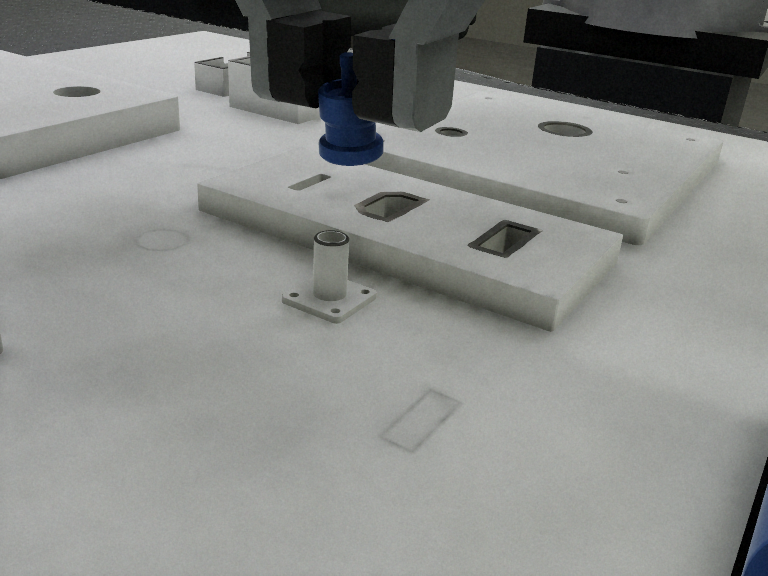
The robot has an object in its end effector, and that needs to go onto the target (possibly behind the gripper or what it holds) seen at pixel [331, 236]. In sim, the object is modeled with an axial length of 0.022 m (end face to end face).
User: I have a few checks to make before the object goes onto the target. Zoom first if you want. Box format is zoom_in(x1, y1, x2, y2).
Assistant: zoom_in(170, 0, 450, 280)
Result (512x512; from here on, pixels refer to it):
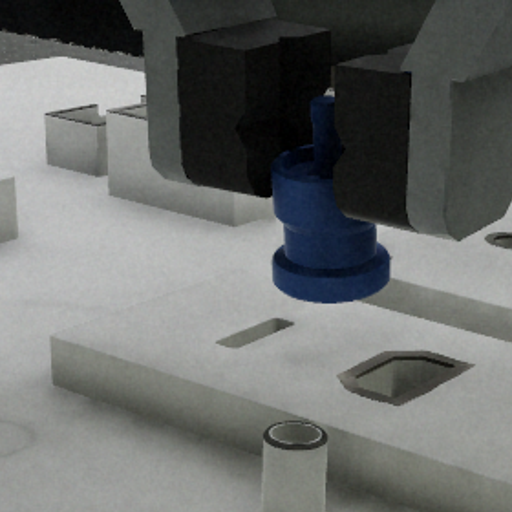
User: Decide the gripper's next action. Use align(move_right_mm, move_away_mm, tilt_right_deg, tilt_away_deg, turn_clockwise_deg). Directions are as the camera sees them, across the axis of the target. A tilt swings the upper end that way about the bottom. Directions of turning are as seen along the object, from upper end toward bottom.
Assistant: align(-3.8, -1.2, 4, 6, 0)
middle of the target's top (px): (295, 433)
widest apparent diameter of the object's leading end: 118 px
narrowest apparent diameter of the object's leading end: 47 px
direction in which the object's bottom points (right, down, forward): [0.01, 0.83, 0.55]
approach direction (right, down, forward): [-0.06, 0.88, 0.46]
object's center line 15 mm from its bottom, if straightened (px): (336, 157)
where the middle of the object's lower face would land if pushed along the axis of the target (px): (325, 430)
